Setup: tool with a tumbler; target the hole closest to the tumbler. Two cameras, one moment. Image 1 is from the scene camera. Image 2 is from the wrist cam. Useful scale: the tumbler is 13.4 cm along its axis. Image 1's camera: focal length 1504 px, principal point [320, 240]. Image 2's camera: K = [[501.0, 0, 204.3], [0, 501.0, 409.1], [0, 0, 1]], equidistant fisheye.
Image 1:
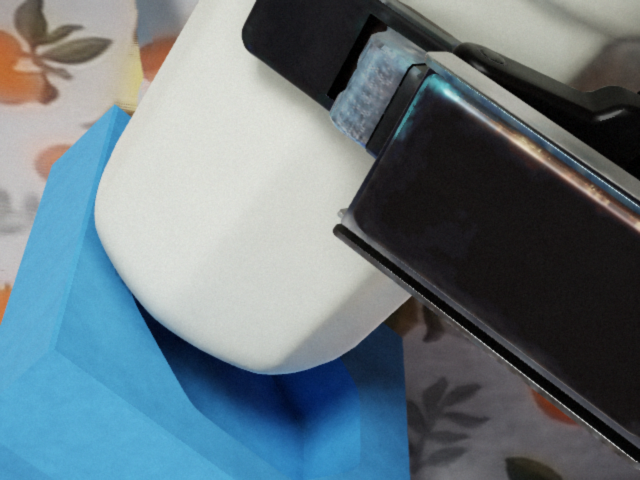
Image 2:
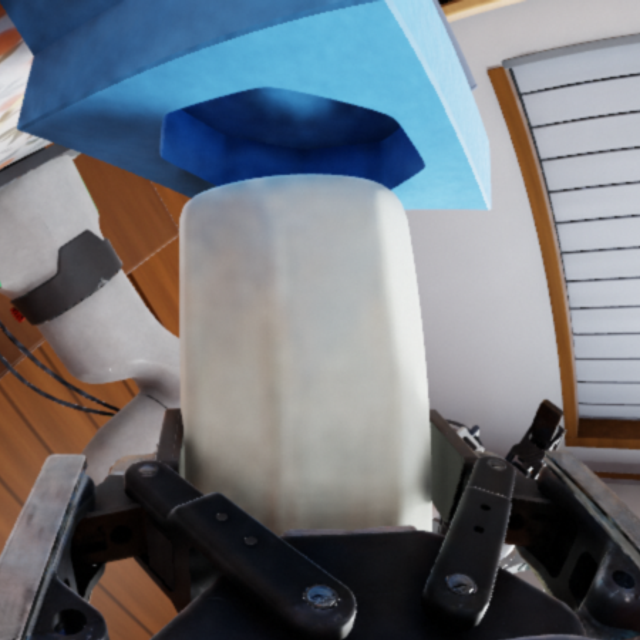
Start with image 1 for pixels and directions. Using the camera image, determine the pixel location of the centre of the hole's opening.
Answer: [252, 345]
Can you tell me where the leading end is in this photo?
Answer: [218, 264]
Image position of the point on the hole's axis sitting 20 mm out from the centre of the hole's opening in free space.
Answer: [314, 294]
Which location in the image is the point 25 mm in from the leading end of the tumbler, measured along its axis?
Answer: [278, 190]
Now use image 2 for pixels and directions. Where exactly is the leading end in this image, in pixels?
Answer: [288, 199]
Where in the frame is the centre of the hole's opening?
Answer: [289, 156]
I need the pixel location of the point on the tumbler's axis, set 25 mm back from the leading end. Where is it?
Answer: [295, 279]
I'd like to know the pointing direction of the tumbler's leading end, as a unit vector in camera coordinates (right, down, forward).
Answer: [-0.08, -0.98, -0.20]
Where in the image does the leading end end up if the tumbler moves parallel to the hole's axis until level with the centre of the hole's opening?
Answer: [289, 181]
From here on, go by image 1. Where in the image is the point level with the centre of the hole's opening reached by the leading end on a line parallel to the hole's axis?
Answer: [201, 279]
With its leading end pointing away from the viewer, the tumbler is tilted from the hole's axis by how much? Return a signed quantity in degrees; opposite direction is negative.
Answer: +8
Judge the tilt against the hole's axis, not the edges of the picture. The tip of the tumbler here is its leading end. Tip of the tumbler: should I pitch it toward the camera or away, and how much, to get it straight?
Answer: Toward, 8°
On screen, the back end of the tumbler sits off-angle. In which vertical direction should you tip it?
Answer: Down
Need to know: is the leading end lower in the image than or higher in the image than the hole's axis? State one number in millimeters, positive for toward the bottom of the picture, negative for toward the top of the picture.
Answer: -19.0
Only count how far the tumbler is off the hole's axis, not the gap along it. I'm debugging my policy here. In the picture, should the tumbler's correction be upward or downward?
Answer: Downward
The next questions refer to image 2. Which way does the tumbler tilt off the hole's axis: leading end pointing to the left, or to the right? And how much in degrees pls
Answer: 9° left
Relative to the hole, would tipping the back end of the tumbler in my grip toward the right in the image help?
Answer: No
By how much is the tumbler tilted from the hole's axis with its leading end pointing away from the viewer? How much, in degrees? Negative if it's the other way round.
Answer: -7
